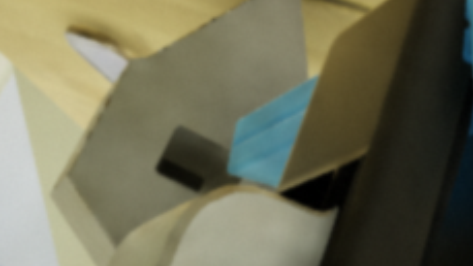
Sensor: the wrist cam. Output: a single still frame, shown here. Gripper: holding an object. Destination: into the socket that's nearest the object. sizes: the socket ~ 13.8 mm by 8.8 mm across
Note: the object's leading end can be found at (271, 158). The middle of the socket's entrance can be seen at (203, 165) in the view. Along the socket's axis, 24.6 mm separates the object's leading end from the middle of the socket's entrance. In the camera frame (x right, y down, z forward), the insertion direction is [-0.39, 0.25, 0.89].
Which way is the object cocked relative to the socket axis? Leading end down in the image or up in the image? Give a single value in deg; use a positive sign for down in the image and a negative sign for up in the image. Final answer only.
5
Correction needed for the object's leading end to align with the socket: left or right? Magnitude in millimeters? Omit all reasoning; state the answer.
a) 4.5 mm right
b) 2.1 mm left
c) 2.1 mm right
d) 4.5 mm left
d
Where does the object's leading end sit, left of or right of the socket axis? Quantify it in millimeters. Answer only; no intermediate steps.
right, 4.5 mm
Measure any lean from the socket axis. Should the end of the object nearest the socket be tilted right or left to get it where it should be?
right
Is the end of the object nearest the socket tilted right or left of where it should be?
left
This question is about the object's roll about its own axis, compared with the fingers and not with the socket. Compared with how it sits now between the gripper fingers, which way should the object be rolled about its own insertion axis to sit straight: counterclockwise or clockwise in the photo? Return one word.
clockwise
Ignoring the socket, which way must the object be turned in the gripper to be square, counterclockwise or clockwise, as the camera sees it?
It must be turned clockwise in the gripper.
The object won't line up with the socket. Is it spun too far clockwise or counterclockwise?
It's spun 12° too far counterclockwise.
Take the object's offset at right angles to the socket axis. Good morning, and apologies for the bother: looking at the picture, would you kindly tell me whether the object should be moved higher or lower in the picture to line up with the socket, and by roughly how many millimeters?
Higher, by 1.4 mm
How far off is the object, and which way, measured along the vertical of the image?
1.4 mm toward the bottom
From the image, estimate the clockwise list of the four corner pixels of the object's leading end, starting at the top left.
(235, 119), (315, 144), (307, 197), (224, 174)
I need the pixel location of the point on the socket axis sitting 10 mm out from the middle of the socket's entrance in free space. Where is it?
(217, 158)
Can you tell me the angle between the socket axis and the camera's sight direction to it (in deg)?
14°
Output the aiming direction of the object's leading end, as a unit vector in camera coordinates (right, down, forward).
[-0.52, 0.32, 0.79]
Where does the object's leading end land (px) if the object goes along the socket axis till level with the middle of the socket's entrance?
(229, 175)
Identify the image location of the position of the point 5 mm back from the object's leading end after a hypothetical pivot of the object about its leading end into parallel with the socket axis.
(282, 154)
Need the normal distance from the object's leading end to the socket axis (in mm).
4.7 mm
